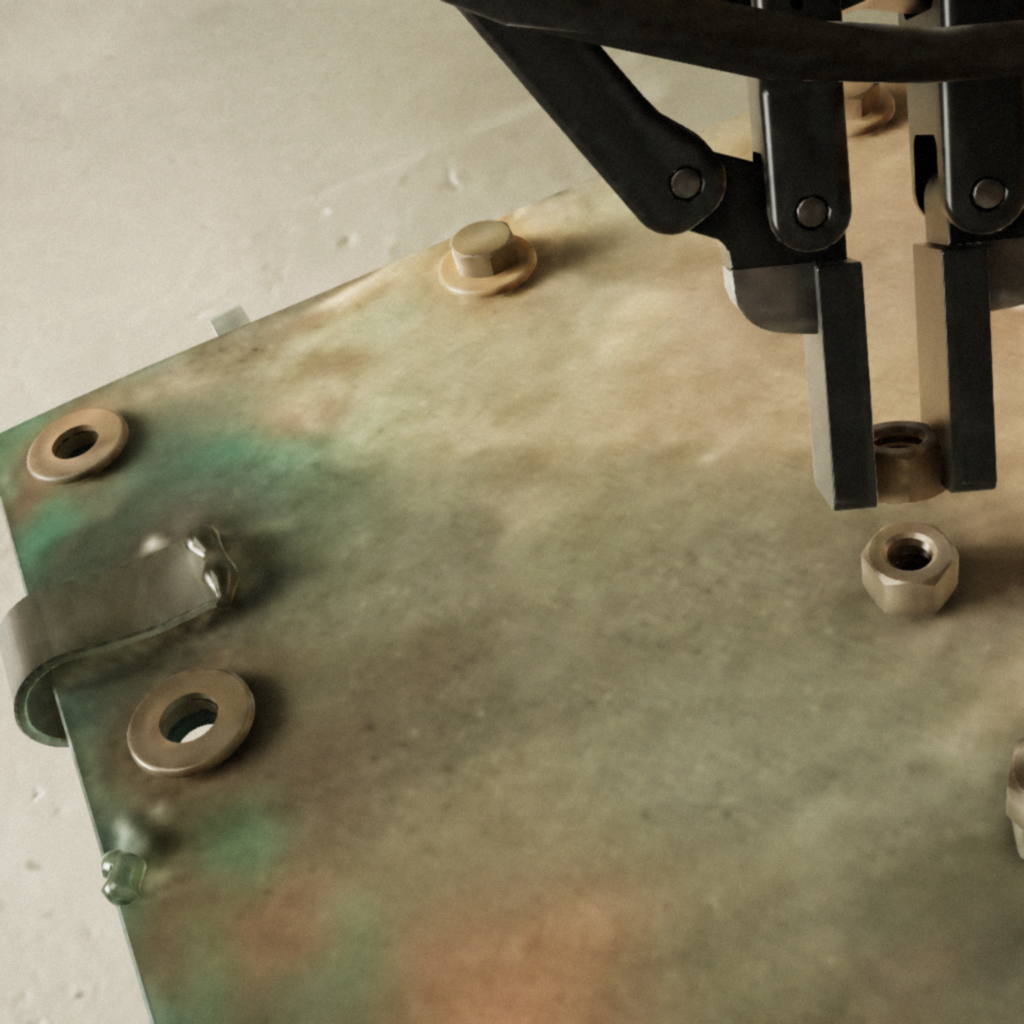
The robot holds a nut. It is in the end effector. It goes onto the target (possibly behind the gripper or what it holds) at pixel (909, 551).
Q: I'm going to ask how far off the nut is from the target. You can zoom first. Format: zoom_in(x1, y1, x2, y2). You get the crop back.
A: zoom_in(764, 370, 1024, 630)
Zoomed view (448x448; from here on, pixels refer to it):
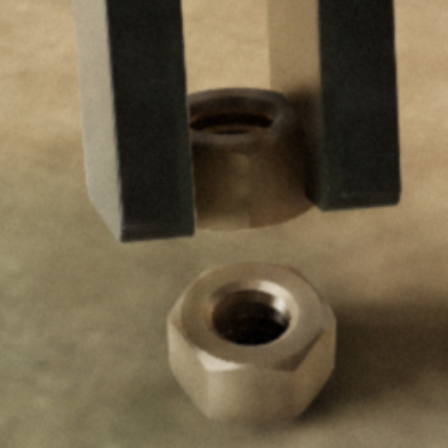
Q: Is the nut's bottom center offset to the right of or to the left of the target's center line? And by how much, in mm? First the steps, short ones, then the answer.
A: Bottom at (233, 200), target at (251, 312)
Gap along the axis ≈ 17.9 mm
Pushed straight on, it lands at (234, 327)
Its miss has a component of 16.4 px to the left
Scale that way ≈ 10.4 px/mm
Offset = 16.4 / 10.4 = 1.6 mm
Answer: left, 1.6 mm
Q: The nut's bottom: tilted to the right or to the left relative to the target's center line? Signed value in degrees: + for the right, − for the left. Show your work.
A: Bottom at (233, 200)
10 mm back along its center line: (230, 102)
If it were straight, that would be at (232, 124)
The difference has a component of 1.4 px to the left
At about 11.21 px/mm, that's 1.4 / 11.21 = 0.1 mm
Its upper end leans asin(0.1 / 10) = 1° that way, so its bottom points to the right
Answer: 1
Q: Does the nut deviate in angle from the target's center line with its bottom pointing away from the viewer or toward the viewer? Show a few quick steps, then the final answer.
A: Bottom at (233, 200)
10 mm back along its center line: (230, 102)
If it were straight, that would be at (232, 124)
The difference has a component of 26.3 px away from the viewer
At about 7.44 px/mm, that's 26.3 / 7.44 = 3.5 mm
Its upper end leans asin(3.5 / 10) = 20° that way, so its bottom points toward the viewer
Answer: toward
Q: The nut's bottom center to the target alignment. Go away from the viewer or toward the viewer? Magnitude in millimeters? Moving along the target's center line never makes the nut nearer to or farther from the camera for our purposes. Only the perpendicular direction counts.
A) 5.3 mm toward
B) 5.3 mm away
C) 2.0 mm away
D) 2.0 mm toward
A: C
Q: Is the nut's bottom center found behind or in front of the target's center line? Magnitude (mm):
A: in front, 2.0 mm
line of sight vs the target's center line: 42 degrees
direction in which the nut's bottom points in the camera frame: [0.13, 0.90, 0.41]
